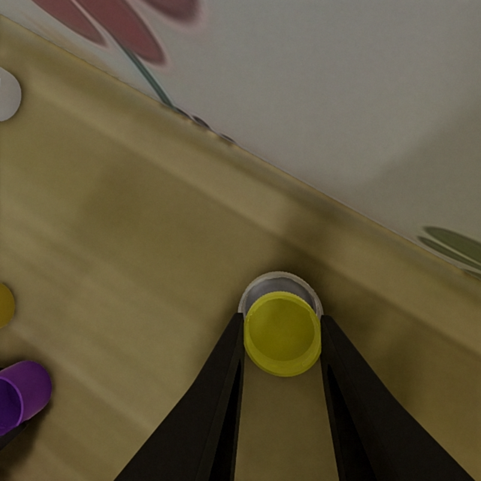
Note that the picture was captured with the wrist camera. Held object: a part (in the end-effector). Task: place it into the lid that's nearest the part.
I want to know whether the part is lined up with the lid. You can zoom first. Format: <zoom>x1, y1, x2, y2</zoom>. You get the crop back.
<zoom>220, 240, 360, 380</zoom>
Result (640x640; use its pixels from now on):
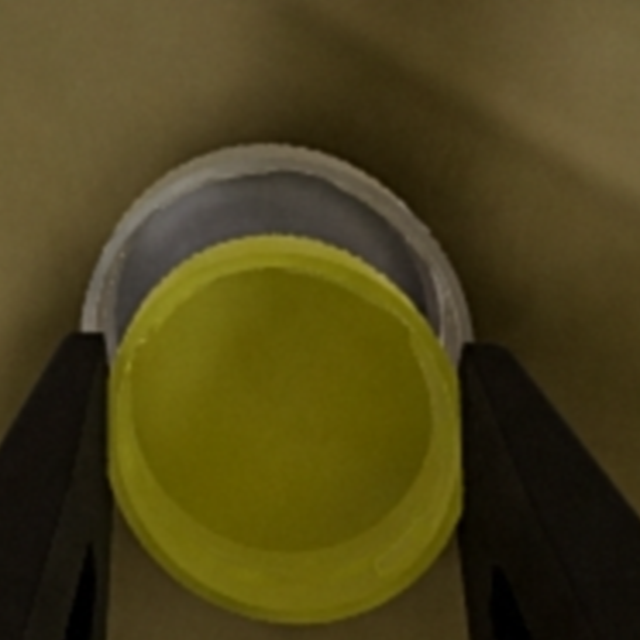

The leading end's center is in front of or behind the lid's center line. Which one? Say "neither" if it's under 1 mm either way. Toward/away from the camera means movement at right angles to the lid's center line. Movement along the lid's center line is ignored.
neither
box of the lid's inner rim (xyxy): [90, 168, 463, 532]
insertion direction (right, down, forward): [0.13, -0.01, 0.99]
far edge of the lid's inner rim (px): (298, 533)
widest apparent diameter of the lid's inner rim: 376 px
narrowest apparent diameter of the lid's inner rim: 359 px
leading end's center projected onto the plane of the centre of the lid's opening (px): (272, 353)

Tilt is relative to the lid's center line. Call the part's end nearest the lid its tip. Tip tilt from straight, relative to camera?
4.0° away from the camera.
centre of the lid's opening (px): (272, 350)
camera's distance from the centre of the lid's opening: 11.3 cm
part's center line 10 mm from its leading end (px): (282, 433)
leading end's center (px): (277, 394)
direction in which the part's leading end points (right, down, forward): [0.14, 0.06, 0.99]
